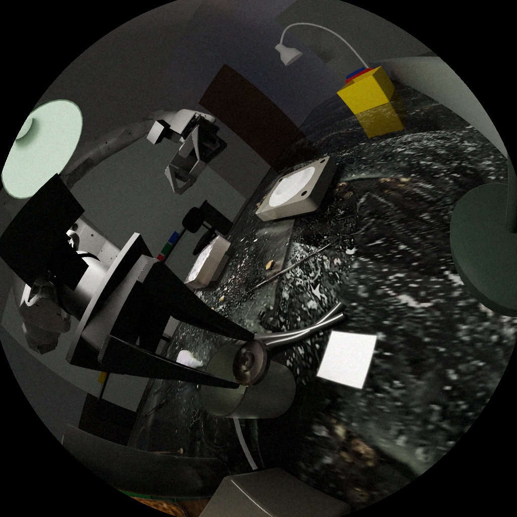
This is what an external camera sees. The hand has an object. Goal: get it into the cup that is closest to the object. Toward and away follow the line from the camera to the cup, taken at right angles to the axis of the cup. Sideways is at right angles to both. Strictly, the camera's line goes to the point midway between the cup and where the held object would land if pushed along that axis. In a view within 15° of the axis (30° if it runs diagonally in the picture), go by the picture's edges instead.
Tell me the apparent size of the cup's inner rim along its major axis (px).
71
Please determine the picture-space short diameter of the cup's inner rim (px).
43
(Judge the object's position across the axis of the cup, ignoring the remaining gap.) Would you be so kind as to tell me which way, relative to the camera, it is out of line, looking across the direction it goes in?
Toward the camera
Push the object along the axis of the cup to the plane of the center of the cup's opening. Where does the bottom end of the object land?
(254, 363)
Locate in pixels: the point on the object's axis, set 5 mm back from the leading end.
(247, 361)
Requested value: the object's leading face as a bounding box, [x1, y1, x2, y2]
[237, 341, 271, 386]
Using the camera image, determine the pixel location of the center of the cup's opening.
(221, 379)
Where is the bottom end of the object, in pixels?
(253, 363)
